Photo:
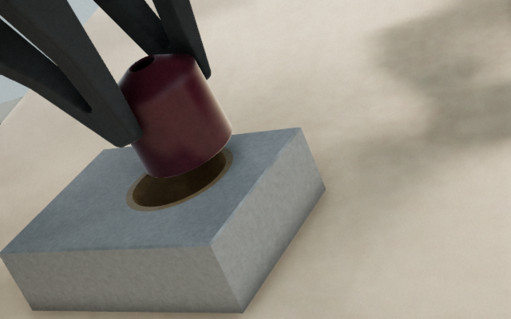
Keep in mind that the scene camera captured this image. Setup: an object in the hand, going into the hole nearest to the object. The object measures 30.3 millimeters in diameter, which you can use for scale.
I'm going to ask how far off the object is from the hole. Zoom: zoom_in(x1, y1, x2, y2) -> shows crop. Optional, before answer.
zoom_in(90, 10, 330, 250)
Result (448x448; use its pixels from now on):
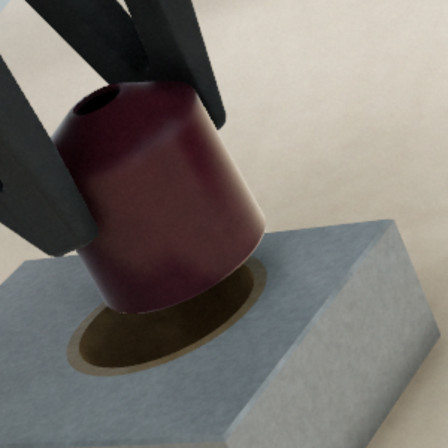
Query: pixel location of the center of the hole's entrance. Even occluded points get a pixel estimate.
[166, 312]
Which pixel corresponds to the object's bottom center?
[184, 258]
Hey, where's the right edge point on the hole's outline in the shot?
[252, 271]
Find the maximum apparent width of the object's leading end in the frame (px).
181 px
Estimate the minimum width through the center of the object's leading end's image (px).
74 px
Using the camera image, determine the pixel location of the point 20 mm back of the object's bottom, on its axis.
[130, 161]
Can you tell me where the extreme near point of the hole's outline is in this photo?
[182, 349]
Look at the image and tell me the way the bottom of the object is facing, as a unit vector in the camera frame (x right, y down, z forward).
[0.41, 0.79, 0.45]
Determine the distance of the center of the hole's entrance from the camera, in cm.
30.5 cm
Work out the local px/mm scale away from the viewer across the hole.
2.4
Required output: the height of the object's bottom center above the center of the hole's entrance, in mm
6.1 mm
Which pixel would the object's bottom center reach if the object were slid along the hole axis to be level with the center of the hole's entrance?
[198, 288]
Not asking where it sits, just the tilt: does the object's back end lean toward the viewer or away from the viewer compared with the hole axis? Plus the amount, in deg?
toward, 2°
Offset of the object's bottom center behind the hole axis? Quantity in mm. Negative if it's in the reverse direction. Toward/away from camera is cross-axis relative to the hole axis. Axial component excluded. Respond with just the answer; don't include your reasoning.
3.0
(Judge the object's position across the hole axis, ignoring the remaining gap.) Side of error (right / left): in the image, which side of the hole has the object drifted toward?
Right
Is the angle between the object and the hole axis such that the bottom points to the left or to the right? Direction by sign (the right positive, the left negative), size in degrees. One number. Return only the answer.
4
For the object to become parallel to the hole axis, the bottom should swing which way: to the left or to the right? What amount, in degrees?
left, 4°
